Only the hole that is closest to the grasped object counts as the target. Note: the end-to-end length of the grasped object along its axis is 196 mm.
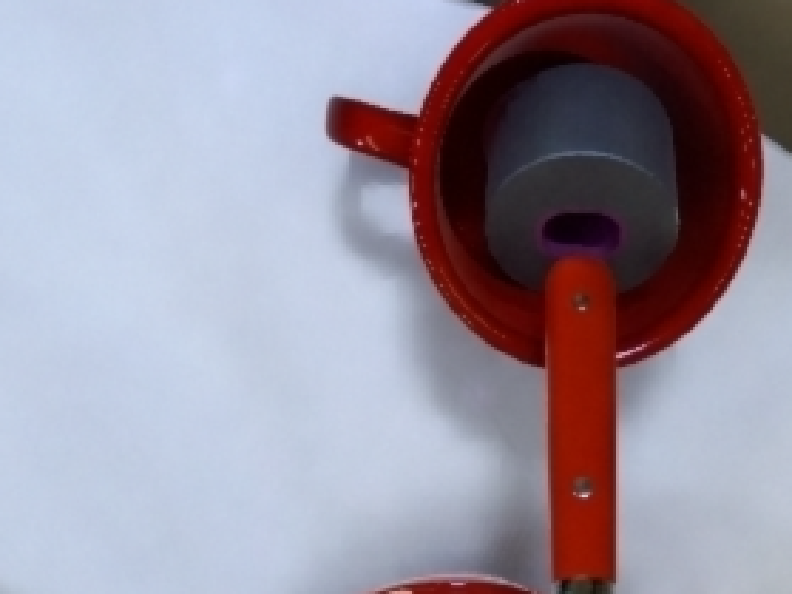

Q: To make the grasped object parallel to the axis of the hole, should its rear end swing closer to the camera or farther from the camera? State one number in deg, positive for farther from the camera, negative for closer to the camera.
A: 0
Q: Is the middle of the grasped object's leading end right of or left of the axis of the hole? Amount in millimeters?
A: 0 mm
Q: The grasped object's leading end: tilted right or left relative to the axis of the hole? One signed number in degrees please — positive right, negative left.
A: -1
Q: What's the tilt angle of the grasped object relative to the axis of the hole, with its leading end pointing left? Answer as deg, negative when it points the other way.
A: +1
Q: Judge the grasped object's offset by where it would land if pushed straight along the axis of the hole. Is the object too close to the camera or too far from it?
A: Too close
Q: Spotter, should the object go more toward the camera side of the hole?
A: No
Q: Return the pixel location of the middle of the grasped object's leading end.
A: (579,262)
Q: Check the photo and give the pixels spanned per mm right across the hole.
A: 3.7
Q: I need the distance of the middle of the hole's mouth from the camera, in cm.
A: 20.2 cm
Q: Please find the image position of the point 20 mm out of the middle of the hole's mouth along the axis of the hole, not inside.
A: (580,294)
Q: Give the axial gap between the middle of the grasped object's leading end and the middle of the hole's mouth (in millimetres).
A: 12 mm
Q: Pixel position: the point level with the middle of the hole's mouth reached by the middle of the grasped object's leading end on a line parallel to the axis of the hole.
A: (579,228)
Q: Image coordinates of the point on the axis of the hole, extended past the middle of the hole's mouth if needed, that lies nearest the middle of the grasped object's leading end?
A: (581,270)
